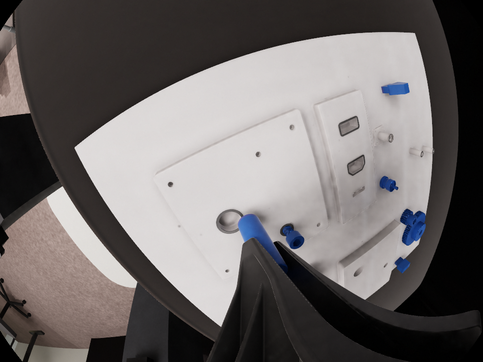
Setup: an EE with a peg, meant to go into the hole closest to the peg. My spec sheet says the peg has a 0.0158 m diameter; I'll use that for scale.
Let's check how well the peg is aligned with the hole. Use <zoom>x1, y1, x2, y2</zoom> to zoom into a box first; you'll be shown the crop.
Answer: <zoom>210, 160, 310, 260</zoom>
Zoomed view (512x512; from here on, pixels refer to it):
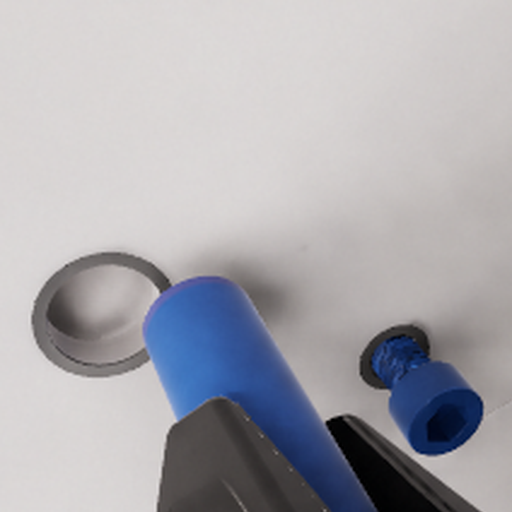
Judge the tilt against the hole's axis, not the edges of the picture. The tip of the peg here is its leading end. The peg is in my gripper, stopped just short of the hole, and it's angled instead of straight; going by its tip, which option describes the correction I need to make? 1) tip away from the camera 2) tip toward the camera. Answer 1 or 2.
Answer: 1
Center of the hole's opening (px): (105, 317)
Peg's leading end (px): (196, 321)
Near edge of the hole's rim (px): (84, 269)
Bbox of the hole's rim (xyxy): [45, 265, 163, 366]
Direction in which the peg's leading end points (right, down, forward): [-0.25, -0.39, 0.88]
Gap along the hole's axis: 7.1 mm
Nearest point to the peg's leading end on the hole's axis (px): (113, 343)
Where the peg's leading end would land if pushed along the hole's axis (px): (184, 296)
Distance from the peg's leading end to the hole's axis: 11.9 mm
